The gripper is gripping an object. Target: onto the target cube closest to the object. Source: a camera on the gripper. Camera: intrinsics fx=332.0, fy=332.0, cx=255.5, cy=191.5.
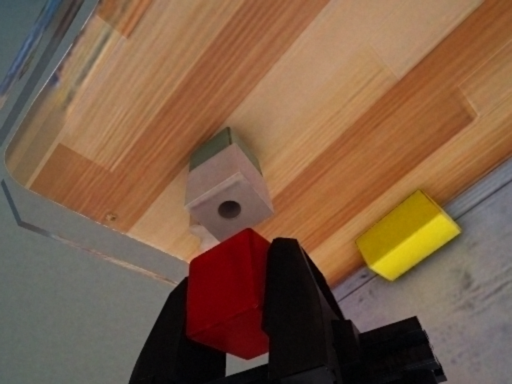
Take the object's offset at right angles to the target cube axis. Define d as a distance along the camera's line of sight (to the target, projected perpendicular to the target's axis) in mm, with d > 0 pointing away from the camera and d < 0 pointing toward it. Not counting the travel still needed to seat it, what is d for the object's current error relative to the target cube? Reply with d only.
1.1
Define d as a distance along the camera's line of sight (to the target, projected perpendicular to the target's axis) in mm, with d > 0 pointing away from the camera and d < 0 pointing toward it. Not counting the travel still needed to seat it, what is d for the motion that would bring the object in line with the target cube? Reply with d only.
-1.1
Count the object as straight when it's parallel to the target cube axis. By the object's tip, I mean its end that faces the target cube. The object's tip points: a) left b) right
b
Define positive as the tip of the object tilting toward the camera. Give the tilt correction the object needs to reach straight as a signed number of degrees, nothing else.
-9
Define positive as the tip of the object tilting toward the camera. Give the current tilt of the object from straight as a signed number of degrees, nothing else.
9
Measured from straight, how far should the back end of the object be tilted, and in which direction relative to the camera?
9°, toward the camera
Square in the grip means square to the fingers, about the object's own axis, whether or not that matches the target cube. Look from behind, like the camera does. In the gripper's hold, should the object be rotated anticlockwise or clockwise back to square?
It should be rotated clockwise by 6 degrees.
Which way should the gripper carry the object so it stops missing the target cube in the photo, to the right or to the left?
It should carry it to the left.
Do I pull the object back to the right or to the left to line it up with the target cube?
left
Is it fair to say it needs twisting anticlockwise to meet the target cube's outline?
No
